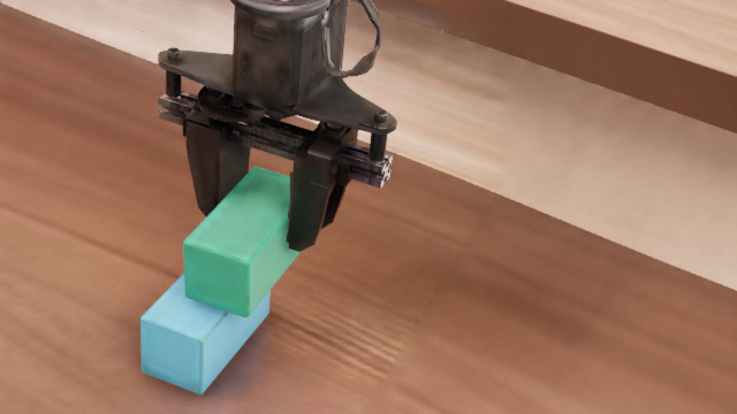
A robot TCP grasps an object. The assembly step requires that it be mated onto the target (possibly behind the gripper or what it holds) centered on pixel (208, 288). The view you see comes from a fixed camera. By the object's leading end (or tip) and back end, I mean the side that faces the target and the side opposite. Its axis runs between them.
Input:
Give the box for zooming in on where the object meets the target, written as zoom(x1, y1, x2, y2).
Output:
zoom(0, 24, 390, 414)
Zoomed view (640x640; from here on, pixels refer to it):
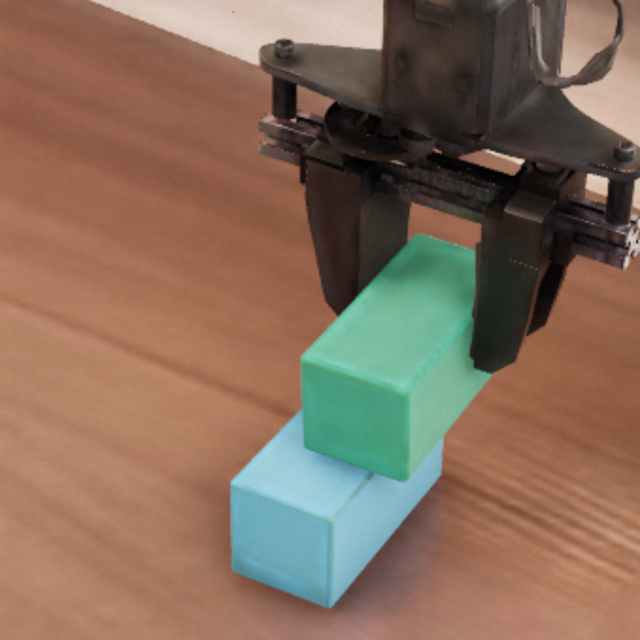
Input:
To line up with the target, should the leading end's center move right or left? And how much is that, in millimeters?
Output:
left, 16.9 mm
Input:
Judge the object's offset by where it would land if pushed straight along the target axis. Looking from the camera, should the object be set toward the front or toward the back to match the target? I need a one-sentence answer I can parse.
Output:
It should be set toward the front.
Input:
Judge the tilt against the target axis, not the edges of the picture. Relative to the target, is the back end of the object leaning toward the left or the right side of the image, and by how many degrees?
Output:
Toward the left side, 2 degrees
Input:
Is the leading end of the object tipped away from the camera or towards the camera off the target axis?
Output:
away
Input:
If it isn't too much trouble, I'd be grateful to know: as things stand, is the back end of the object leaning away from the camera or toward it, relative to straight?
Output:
Toward
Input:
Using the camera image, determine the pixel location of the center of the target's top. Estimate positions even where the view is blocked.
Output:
[341, 433]
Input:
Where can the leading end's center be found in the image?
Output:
[411, 398]
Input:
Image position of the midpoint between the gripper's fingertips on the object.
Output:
[435, 327]
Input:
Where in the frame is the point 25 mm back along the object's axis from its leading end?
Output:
[411, 319]
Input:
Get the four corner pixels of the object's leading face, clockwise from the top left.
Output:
[416, 318], [514, 350], [405, 486], [300, 449]
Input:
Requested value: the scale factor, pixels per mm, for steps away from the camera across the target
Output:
2.5
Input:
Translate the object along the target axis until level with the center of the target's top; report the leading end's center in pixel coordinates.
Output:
[410, 407]
